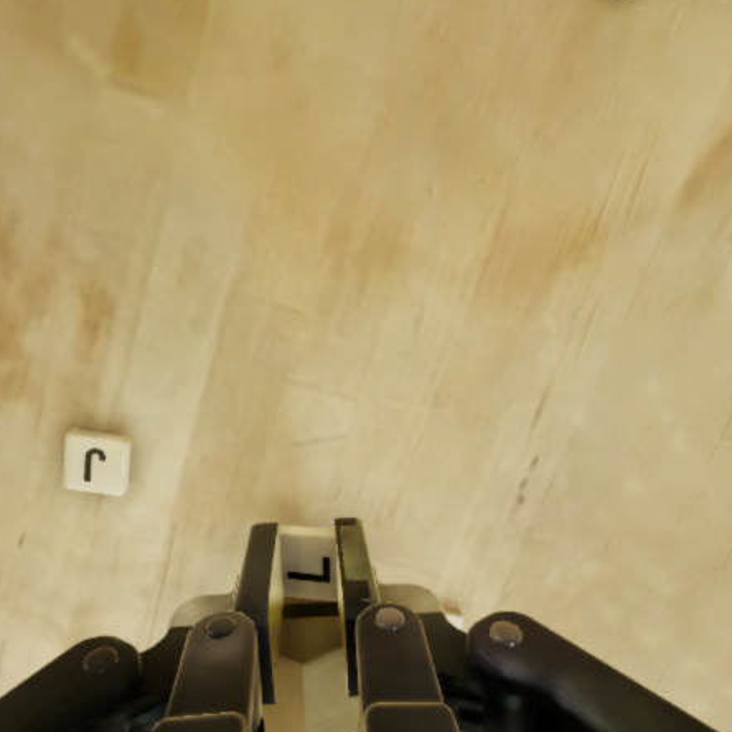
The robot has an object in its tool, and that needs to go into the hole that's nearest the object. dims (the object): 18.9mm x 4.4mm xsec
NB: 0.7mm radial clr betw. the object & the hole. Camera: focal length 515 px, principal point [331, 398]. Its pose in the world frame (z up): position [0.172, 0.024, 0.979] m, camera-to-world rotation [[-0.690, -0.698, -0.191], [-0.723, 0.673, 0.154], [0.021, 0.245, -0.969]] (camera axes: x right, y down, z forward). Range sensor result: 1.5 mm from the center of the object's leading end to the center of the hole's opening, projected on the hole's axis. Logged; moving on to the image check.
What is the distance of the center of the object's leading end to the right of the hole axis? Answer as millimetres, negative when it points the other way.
2.4
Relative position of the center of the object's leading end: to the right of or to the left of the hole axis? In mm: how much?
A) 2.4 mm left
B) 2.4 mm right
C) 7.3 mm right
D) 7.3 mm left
B
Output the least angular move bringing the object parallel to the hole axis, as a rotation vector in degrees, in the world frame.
[0, 0, 0]
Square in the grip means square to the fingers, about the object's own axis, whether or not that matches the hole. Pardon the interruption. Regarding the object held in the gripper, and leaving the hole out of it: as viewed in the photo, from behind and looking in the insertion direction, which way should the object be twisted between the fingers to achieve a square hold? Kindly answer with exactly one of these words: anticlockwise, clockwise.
anticlockwise
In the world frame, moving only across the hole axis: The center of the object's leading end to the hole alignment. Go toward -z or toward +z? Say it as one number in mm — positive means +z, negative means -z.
3.8
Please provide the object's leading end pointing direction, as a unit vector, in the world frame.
[-0.75, 0.66, 0.00]
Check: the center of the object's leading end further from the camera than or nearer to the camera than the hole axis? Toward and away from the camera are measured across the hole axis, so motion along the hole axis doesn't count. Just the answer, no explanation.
Further
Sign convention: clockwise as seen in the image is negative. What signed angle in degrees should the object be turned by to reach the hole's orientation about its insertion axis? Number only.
13
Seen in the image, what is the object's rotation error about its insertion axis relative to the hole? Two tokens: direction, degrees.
clockwise 13
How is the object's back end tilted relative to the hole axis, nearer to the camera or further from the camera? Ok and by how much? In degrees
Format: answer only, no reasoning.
0 deg
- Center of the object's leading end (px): [313, 595]
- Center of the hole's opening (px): [304, 610]
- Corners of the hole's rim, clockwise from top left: [266, 604], [343, 601], [344, 616], [264, 619]
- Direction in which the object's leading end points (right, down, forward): [0.04, 0.97, 0.25]
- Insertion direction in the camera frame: [0.03, 0.97, 0.25]
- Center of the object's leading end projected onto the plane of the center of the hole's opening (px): [313, 600]
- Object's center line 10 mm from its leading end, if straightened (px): [311, 562]
